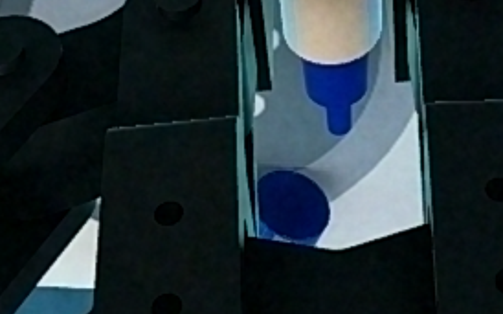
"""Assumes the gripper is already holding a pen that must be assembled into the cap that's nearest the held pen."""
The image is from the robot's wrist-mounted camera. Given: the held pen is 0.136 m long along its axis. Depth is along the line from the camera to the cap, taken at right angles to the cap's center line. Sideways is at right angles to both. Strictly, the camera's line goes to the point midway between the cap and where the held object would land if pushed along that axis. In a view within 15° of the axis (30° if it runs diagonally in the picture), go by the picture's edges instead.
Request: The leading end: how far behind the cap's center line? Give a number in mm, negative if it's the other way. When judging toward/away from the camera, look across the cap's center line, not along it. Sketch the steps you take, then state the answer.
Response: Leading end at (339, 125), cap at (291, 204)
Gap along the axis ≈ 24.3 mm
Pushed straight in, it lands at (291, 214)
Its miss has a component of 8.7 px toward the viewer
Scale that way ≈ 4.7 px/mm
Offset = 8.7 / 4.7 = 1.9 mm
=> -1.9
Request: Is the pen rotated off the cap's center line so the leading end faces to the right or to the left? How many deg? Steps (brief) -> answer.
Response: Leading end at (339, 125)
20 mm back along its center line: (333, 38)
If it were straight, that would be at (383, 43)
The difference has a component of 46.3 px to the left
At about 6.63 px/mm, that's 46.3 / 6.63 = 7.0 mm
Its back end leans asin(7.0 / 20) = 20° that way, so its leading end points to the right
=> Right, 20 deg
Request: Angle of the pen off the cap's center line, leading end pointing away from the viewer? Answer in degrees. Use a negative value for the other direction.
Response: 9
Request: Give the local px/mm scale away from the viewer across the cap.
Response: 4.7
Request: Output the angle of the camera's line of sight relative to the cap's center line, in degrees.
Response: 40 deg
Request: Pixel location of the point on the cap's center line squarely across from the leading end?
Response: (338, 115)
